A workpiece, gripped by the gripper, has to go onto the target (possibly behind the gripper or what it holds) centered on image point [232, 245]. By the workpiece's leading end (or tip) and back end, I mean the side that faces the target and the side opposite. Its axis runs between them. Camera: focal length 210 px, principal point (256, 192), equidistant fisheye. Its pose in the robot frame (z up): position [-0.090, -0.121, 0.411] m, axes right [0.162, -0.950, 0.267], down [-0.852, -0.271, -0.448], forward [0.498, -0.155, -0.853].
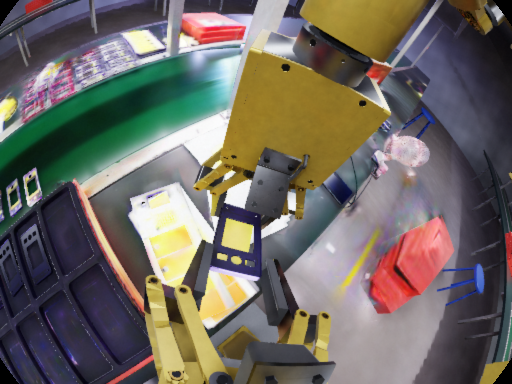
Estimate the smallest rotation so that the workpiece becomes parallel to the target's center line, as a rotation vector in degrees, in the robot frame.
[-2, -29, 0]
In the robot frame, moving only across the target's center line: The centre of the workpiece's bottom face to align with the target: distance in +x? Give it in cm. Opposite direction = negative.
0.27
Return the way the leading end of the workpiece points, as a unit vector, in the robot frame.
[-0.49, 0.03, -0.87]
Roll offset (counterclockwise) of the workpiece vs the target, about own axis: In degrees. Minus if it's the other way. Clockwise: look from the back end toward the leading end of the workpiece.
-1
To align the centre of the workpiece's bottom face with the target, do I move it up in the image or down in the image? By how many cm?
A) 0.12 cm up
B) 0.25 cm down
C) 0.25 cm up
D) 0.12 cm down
C
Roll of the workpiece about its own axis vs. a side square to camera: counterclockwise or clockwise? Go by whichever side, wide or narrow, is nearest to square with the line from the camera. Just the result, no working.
counterclockwise
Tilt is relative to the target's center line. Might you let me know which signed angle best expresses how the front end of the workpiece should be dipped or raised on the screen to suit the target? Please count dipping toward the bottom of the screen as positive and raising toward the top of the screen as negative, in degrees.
-29°
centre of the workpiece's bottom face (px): (237, 238)
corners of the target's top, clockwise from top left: (222, 213), (254, 221), (244, 278), (208, 270)
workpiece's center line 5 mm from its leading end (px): (238, 235)
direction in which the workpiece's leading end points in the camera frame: [-0.34, 0.80, 0.50]
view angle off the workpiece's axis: 47°
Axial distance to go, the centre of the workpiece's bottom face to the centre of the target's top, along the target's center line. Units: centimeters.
Unclear at this size: roughly 2.20 to 5.10 cm. A closer look would help.
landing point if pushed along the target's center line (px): (231, 246)
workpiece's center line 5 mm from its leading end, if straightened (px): (238, 237)
